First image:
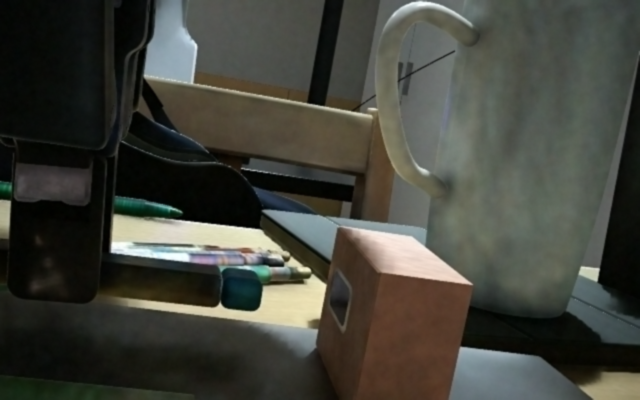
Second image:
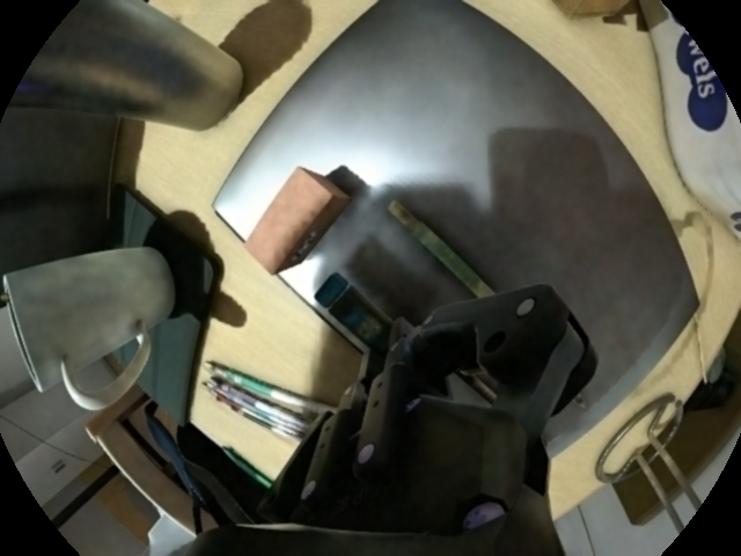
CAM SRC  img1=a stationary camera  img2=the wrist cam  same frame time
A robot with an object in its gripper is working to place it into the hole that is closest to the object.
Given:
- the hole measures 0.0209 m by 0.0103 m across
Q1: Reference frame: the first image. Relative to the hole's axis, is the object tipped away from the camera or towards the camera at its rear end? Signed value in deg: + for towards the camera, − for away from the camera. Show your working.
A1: If it were straight, the object would be seen about 83° from end-on
It's seen about 83° from end-on
Its rear end leans 83 - 83 = 0°
Final answer: 0
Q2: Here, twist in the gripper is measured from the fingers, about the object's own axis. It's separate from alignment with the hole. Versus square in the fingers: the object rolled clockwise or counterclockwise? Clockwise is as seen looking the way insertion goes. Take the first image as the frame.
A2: counterclockwise
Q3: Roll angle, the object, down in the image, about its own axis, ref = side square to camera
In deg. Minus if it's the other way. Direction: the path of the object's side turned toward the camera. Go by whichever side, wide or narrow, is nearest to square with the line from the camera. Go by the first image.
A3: 11
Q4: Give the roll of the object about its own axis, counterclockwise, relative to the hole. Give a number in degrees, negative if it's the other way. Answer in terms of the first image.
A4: 6
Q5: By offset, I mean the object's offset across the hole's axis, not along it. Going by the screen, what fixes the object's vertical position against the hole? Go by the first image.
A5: Bring it higher
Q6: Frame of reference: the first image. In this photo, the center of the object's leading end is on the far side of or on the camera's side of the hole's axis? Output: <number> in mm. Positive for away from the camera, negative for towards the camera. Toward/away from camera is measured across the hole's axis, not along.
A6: 12.0
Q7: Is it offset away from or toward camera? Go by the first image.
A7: Away
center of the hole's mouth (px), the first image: (339,297)
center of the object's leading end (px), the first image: (259,291)
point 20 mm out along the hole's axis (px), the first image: (266,288)
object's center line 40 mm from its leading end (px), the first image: (114,274)
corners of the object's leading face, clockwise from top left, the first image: (258,270), (264,282), (260,313), (254,298)
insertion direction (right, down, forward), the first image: [0.97, 0.15, 0.19]
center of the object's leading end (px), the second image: (323,283)
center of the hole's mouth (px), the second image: (305,244)
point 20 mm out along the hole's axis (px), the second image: (333,270)
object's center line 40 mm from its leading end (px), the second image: (377,332)
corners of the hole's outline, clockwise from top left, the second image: (313,230), (320,229), (298,257), (290,260)
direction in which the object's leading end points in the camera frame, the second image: [-0.74, -0.67, -0.03]
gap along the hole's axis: 20.4 mm
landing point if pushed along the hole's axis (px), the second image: (297,259)
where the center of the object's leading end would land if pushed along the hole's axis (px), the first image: (329,299)
